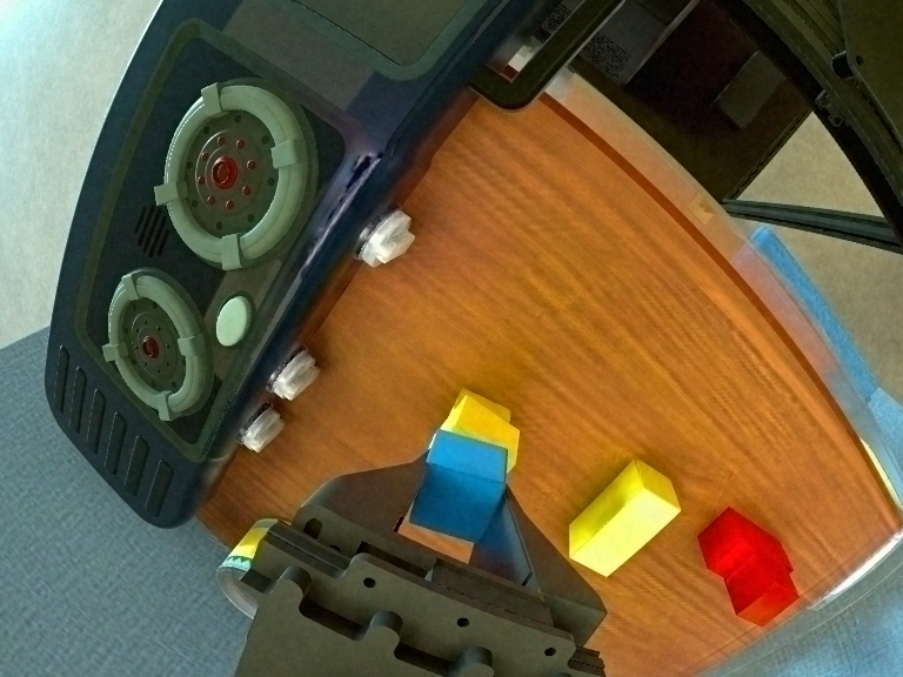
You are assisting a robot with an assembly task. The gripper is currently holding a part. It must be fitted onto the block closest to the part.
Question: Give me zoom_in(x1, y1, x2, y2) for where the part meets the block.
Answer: zoom_in(390, 390, 550, 550)
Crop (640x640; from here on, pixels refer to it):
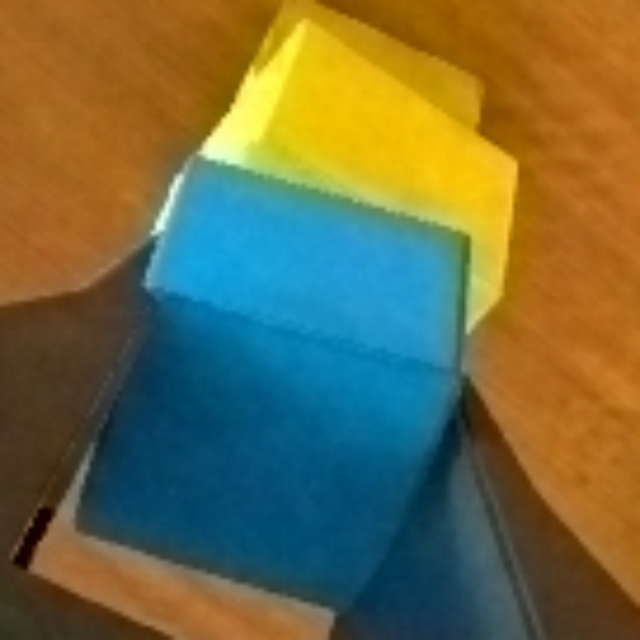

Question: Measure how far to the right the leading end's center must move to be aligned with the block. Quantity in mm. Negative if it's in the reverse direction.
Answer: 1

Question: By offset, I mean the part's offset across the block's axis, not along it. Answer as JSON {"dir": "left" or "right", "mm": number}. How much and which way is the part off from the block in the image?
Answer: {"dir": "left", "mm": 1}

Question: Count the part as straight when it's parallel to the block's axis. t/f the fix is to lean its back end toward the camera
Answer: false

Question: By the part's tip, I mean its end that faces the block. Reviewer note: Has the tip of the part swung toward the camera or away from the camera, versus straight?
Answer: The tip has swung 6° away from the camera.

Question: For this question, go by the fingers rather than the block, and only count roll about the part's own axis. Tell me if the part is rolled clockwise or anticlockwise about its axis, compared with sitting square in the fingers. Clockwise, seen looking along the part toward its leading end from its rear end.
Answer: anticlockwise

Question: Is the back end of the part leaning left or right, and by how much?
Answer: Right, 2°

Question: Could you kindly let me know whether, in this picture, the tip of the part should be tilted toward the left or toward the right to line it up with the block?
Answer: The tip should be tilted toward the right.

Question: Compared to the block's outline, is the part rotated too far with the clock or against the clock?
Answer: against

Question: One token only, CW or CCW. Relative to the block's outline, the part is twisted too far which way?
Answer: CCW

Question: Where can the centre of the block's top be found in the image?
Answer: x=303, y=308

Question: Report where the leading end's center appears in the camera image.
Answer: x=294, y=307

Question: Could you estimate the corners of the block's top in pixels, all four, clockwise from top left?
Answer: x=257, y=131, x=506, y=296, x=345, y=465, x=111, y=315

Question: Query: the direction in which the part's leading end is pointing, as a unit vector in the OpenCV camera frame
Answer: [0.14, -0.22, 0.97]

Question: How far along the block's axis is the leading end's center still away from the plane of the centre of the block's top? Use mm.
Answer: 3 mm

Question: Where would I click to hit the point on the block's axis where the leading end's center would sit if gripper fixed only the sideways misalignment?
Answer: x=298, y=323

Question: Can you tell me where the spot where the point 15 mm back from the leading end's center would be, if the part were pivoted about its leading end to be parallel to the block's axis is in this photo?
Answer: x=266, y=393

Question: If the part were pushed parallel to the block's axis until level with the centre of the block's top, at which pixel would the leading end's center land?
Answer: x=299, y=292

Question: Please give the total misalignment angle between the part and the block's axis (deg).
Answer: 6
